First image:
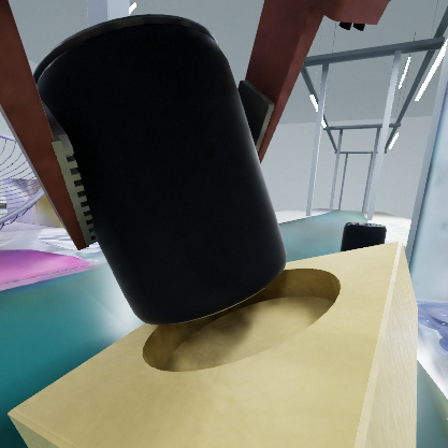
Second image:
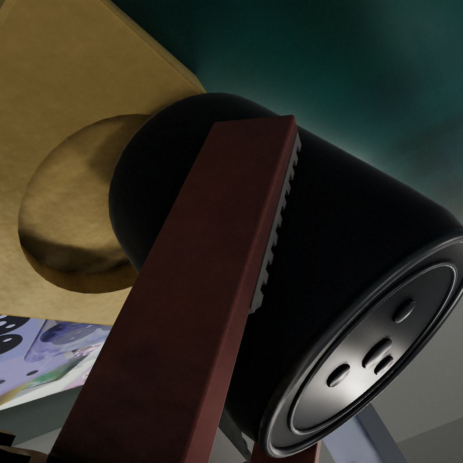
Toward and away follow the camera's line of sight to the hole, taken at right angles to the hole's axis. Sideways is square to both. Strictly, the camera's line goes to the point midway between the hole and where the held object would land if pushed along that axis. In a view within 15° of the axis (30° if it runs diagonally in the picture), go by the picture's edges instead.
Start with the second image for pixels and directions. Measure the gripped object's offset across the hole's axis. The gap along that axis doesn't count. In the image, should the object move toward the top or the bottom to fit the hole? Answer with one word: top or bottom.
bottom

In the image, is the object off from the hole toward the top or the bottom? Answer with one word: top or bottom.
top

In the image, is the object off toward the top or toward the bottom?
Top

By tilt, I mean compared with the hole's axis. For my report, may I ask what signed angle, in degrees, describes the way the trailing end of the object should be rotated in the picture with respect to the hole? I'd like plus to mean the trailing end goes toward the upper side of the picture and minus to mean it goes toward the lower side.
+3°

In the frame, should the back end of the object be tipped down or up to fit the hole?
up

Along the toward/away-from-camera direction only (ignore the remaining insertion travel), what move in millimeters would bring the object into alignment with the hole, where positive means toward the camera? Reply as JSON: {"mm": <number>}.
{"mm": 9.2}

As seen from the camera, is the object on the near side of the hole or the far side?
far

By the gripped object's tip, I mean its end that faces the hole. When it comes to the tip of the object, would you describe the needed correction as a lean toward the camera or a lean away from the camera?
Toward

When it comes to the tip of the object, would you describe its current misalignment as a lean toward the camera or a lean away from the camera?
Away

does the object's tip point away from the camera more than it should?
yes
